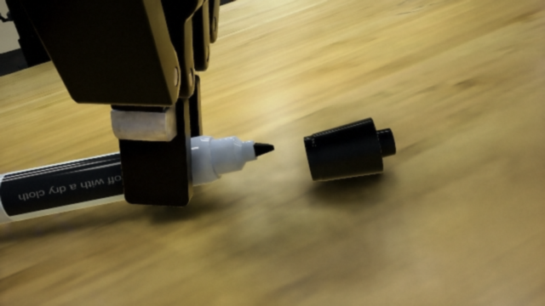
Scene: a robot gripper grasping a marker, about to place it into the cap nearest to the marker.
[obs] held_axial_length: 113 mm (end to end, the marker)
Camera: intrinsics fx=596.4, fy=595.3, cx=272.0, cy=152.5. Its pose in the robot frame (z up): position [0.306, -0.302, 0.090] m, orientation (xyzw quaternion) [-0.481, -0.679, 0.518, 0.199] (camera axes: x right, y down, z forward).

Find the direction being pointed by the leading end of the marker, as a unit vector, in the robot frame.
[-0.40, 0.92, 0.01]
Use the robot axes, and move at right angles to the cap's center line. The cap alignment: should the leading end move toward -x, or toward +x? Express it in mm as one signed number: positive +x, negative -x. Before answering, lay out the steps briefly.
Move toward the bottom of the picture ≈ 6.5 mm, along [0.35, 0.19, -0.92]
Move away from the viewer ≈ -1.7 mm, along [-0.81, -0.44, -0.39]
x: 6.5 × 0.35 + -1.7 × -0.81 = 3.7 mm
So: 3.7
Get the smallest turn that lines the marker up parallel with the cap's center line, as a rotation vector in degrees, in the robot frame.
[0, 0, 5]
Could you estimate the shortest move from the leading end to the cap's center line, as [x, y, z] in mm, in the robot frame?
[3.7, 2.0, -5.3]
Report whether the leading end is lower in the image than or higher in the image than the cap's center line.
Higher
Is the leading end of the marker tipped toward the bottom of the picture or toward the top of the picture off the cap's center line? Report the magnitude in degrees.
Down, 1°
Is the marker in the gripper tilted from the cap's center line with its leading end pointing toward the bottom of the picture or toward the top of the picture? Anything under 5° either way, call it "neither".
neither
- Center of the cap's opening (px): [308, 159]
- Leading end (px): [274, 146]
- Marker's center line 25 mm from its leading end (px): [203, 160]
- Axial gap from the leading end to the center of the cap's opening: 10.1 mm
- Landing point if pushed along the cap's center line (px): [304, 140]
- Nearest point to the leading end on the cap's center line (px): [278, 165]
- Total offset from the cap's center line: 6.8 mm
